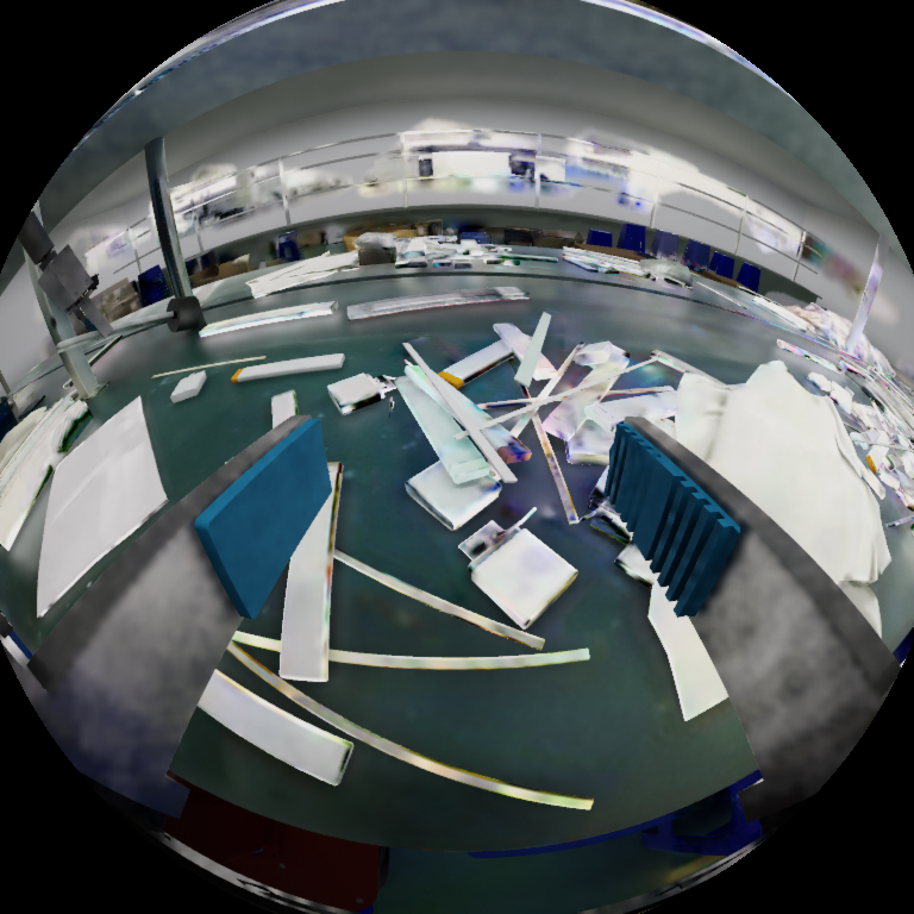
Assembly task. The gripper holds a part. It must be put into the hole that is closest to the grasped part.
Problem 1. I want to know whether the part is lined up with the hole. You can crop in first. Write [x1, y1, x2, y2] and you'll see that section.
[90, 250, 210, 370]
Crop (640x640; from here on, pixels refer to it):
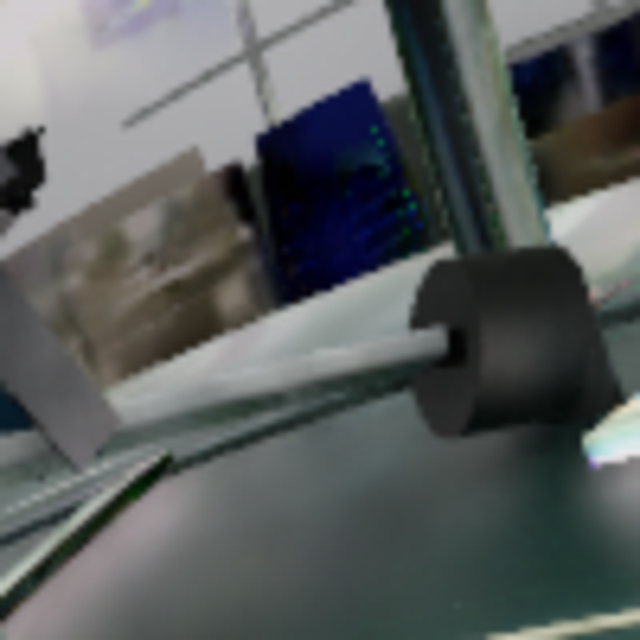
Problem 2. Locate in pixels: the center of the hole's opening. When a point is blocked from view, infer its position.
[442, 349]
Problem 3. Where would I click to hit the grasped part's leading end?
[423, 352]
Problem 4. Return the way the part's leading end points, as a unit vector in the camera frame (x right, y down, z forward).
[0.26, -0.42, 0.87]
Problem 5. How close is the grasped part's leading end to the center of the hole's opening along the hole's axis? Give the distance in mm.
Hard to tell at this size: roughly 0 to 23 mm. A closer look would help.
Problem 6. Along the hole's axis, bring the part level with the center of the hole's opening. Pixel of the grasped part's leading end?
[440, 349]
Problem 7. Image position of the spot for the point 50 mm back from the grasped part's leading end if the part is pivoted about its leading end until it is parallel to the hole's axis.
[311, 374]
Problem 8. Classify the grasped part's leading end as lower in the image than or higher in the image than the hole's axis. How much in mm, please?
Unclear from this view: somewhere between 4 mm higher and 7 mm lower. A closer look or another angle would help.
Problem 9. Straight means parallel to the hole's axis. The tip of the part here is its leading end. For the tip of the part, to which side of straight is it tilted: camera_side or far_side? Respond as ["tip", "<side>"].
["tip", "far_side"]
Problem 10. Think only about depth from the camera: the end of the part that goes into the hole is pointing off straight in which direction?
Away from the camera
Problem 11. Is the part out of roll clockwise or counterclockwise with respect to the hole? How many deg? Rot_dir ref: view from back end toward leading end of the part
Can't tell exactly from this view: probably between 2 degrees counterclockwise and 31 degrees counterclockwise. I'd look again from closer, or from another side.
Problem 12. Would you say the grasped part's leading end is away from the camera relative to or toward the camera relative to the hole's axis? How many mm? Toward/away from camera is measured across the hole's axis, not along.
Can't tell exactly from this view: probably between 11 mm toward and 14 mm away. I'd look again from closer, or from another side.
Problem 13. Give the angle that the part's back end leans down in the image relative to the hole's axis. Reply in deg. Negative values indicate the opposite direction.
+1
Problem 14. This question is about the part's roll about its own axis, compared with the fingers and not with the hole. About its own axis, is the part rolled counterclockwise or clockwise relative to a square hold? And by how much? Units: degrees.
Can't tell exactly from this view: somewhere between 12 degrees clockwise and 17 degrees counterclockwise. A closer look or another angle would help.
